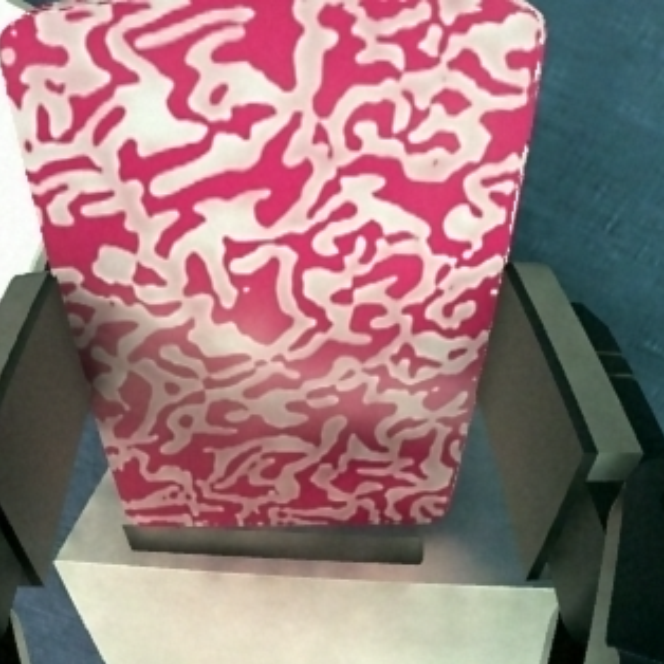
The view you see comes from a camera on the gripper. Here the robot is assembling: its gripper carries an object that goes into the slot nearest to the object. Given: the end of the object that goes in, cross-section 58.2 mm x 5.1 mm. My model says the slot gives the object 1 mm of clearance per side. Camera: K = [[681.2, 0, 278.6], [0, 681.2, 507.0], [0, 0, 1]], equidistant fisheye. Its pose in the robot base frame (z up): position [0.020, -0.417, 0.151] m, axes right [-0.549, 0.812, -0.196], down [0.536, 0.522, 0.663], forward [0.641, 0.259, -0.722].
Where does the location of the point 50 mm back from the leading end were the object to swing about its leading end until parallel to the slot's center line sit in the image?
(241, 254)

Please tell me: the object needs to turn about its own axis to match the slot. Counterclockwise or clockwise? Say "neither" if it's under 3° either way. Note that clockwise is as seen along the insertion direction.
clockwise

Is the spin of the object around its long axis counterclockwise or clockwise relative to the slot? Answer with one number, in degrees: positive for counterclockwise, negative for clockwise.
10

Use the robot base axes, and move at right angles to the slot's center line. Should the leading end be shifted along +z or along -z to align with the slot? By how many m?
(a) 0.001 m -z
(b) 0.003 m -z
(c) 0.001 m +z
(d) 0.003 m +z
d

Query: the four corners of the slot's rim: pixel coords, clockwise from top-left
(122, 524), (425, 538), (423, 566), (109, 549)

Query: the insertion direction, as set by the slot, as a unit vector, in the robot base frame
[0.74, 0.67, 0.00]

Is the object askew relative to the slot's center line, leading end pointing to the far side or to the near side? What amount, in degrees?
far side, 11°

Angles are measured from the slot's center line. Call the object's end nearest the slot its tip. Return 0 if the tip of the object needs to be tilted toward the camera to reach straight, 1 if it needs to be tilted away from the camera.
0

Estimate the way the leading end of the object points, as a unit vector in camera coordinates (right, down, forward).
[0.03, 0.62, 0.78]

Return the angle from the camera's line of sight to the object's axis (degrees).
38°

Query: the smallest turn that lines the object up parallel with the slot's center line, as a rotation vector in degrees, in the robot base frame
[6, -7, 8]

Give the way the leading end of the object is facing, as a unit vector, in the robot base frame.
[0.82, 0.55, -0.16]

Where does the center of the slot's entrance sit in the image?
(260, 544)

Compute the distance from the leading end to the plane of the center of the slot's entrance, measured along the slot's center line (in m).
0.005 m

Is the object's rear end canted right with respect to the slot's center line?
yes

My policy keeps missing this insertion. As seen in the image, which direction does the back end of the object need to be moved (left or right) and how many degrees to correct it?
Left, 5 degrees

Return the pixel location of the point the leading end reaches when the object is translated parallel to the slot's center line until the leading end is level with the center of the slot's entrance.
(289, 536)

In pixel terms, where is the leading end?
(286, 517)

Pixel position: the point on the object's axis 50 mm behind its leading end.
(279, 280)
